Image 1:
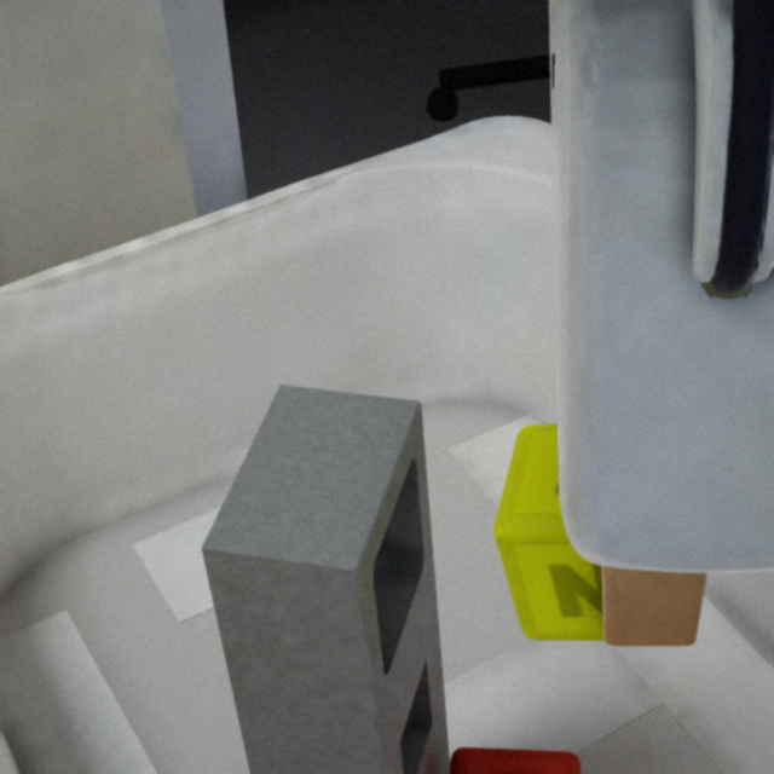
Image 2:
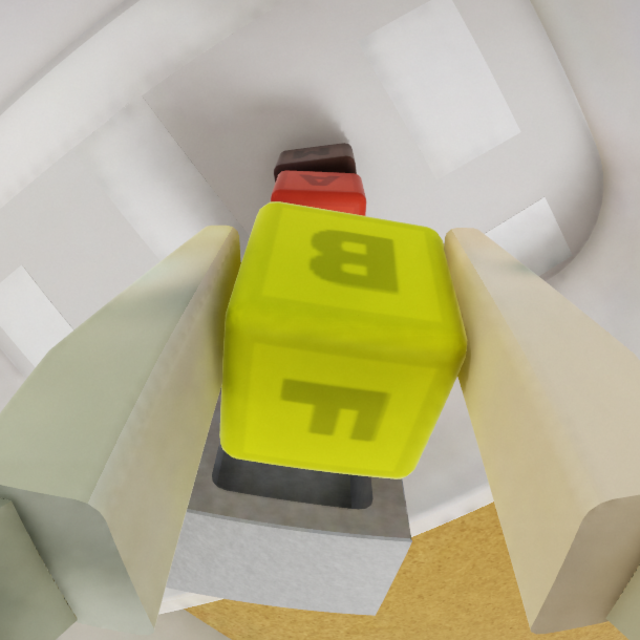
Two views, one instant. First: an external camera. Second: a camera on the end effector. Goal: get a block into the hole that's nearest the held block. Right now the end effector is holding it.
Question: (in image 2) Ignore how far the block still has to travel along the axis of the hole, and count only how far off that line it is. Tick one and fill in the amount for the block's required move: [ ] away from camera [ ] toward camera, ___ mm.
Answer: Away from camera, 17 mm

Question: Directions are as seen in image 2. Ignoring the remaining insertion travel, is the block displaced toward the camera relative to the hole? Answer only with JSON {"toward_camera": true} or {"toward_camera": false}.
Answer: {"toward_camera": true}

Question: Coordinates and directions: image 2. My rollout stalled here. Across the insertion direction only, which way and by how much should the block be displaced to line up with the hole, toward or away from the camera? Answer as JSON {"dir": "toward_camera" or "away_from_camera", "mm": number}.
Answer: {"dir": "away_from_camera", "mm": 17}

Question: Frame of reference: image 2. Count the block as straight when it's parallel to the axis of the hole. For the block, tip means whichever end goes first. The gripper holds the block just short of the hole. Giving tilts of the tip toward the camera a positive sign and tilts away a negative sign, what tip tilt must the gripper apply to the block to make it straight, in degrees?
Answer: +11°

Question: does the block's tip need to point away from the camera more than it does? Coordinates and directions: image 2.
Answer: no

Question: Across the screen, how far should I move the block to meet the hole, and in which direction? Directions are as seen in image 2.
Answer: 3 mm to the left

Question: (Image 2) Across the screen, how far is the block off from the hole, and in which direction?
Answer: 3 mm to the right
